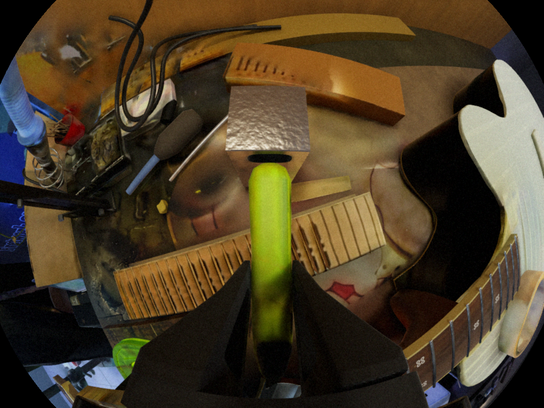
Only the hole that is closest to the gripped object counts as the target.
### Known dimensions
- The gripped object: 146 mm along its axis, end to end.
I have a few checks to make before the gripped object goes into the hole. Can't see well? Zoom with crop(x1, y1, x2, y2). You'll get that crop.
crop(180, 110, 390, 320)
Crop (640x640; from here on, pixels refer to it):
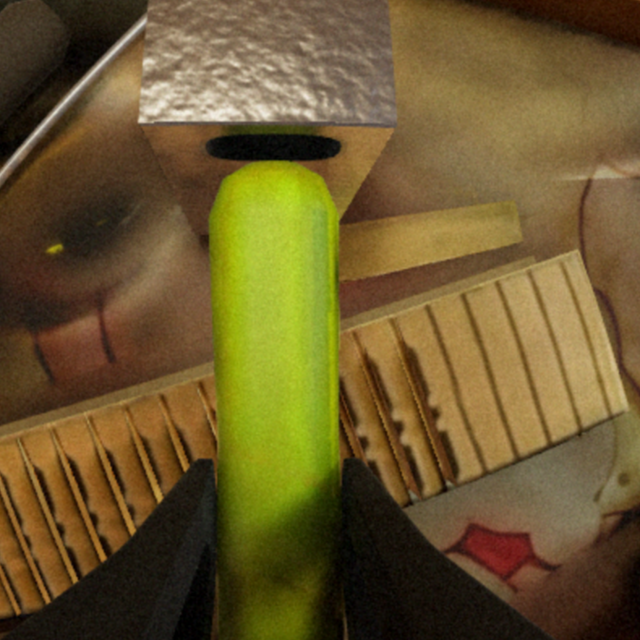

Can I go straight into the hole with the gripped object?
No. Move the gripped object 0.0042 m to the near side. Then slide it straight in.

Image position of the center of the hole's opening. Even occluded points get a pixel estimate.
x=273, y=148

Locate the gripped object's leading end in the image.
x=272, y=167

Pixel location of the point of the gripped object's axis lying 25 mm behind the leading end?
x=274, y=299

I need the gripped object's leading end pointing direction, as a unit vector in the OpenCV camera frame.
[-0.02, -0.99, 0.13]

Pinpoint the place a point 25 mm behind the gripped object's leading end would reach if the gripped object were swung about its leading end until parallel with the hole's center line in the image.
x=273, y=299

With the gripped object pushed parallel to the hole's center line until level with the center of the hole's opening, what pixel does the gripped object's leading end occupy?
x=272, y=155
